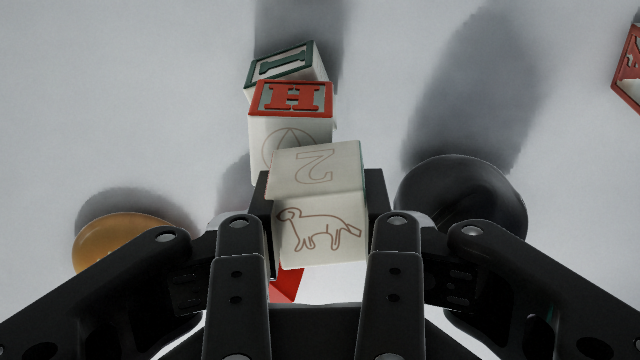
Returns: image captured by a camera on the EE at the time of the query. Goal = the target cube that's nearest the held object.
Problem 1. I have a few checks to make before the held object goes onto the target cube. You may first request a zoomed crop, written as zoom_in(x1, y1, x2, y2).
zoom_in(200, 40, 440, 280)
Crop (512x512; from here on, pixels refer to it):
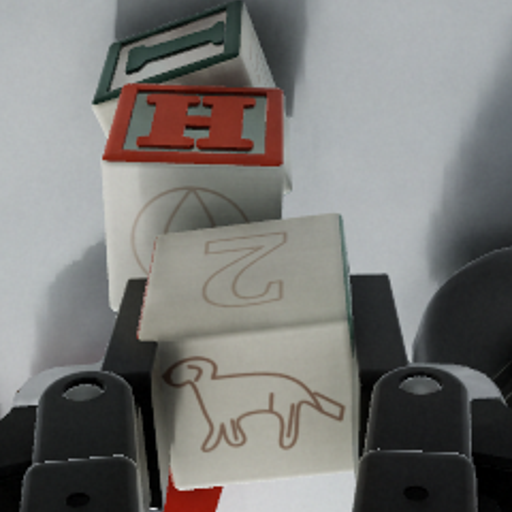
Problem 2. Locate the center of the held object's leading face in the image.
(260, 296)
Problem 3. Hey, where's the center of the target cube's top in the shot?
(192, 242)
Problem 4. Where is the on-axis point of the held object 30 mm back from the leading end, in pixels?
(258, 406)
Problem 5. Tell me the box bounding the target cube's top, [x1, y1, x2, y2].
[99, 157, 284, 320]
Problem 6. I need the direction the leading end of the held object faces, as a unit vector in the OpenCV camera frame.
[0.02, -0.54, 0.84]
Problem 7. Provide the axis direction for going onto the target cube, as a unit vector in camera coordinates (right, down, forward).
[0.02, -0.57, 0.82]
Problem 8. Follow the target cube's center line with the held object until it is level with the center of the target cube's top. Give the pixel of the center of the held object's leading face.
(261, 283)
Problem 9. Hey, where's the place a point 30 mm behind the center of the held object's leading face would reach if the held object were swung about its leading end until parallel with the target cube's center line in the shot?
(258, 411)
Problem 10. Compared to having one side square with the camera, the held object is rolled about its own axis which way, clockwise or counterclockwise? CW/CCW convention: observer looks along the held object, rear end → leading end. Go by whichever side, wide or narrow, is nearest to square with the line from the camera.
Counterclockwise
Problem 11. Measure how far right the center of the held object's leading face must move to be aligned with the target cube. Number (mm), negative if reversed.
-12
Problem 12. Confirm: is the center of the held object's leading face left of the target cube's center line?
No
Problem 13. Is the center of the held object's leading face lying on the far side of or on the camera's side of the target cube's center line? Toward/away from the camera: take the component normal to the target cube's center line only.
Far side
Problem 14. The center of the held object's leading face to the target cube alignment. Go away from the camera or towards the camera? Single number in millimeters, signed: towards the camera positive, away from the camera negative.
+7
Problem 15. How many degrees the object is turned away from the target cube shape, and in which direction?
10.4° counterclockwise
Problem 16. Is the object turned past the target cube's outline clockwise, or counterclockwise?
counterclockwise
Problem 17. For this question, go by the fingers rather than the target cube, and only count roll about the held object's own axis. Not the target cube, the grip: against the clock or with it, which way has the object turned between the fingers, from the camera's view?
against
